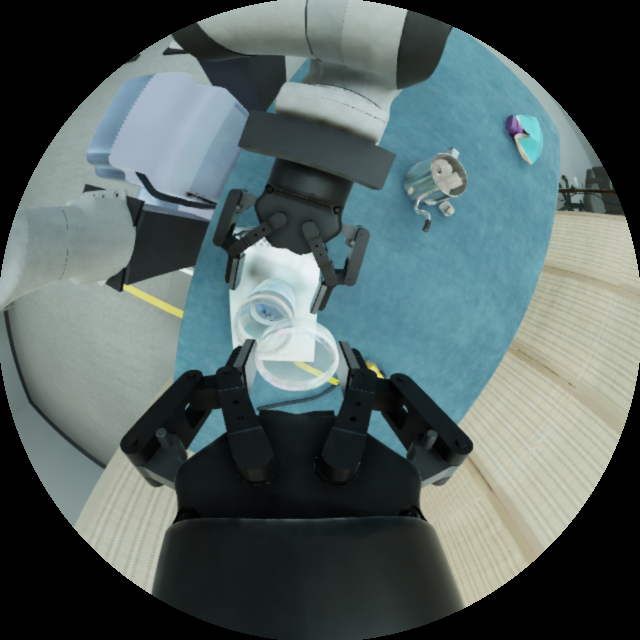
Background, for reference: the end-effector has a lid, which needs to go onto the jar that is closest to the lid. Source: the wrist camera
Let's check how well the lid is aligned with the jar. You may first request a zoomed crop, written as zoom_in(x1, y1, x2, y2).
zoom_in(170, 250, 390, 470)
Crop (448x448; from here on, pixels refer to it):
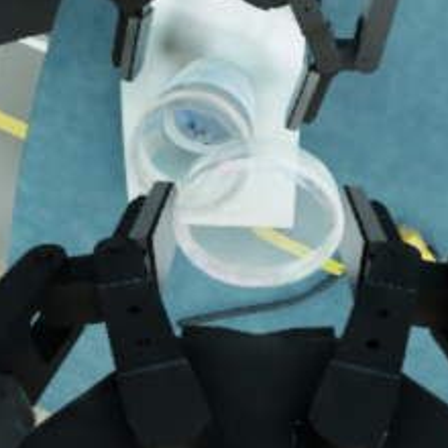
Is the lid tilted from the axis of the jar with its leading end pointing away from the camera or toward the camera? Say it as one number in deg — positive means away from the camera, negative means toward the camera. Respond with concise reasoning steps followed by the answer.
If it were straight, the lid would be seen about 28° from end-on
It's seen about 38° from end-on
Its back end leans 38 - 28 = 10° away from the camera, so its leading end points toward the camera
Final answer: -10
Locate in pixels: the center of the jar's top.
x=186, y=164
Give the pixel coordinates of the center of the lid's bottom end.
x=258, y=210
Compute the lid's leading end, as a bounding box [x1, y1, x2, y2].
[177, 138, 339, 267]
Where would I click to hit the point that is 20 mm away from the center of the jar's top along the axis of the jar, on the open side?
x=178, y=184
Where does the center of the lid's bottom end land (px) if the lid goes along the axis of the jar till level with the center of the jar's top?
x=258, y=167
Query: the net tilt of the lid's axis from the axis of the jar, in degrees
10°
